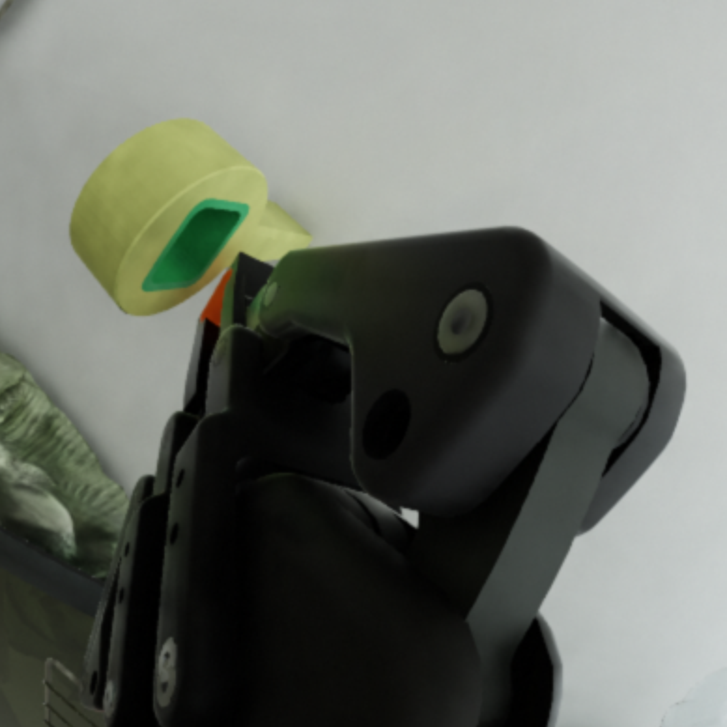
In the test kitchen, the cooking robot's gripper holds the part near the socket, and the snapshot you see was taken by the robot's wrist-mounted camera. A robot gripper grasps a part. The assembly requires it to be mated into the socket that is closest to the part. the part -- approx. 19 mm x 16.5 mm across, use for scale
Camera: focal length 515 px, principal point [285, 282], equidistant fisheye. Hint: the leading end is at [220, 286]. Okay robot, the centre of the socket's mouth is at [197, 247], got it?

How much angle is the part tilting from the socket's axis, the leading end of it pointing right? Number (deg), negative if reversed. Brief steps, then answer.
Leading end at [220, 286]
10 mm back along its center line: [251, 308]
If it were straight, that would be at [245, 312]
The difference has a component of 6.8 px right
At about 3.77 px/mm, that's 6.8 / 3.77 = 1.8 mm
Its tail end leans asin(1.8 / 10) = 10° that way, so its leading end points left
Answer: -10

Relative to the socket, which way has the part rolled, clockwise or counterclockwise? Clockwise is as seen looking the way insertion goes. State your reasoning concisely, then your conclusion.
Across its leading end, its midline runs from [206, 311] to [236, 260]
Matched to the socket, that would run from [204, 312] to [237, 259]
So it's rolled about 8° counterclockwise
Answer: counterclockwise

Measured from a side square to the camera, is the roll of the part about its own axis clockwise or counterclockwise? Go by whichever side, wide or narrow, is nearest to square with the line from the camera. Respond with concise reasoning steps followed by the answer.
Across its leading end, its midline runs from [206, 311] to [236, 260]
Square to the camera, that would run from [201, 314] to [240, 259]
So it's rolled about 30° counterclockwise
Answer: counterclockwise

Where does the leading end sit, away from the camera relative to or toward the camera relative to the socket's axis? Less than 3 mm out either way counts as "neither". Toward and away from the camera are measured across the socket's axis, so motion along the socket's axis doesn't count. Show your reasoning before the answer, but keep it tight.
Leading end at [220, 286], socket at [197, 247]
Gap along the axis ≈ 7.5 mm
Pushed straight in, it lands at [203, 268]
Its miss has a component of 19.4 px away from the camera
Scale that way ≈ 1.56 px/mm
Offset = 19.4 / 1.56 = 12.4 mm
Answer: away

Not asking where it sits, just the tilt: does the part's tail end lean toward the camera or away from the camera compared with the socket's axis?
away

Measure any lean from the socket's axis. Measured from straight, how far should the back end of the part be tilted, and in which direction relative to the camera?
11°, toward the camera
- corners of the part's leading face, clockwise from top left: [224, 269], [246, 252], [218, 301], [194, 321]
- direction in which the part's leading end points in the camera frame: [-0.82, -0.57, 0.06]
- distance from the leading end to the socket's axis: 12.7 mm
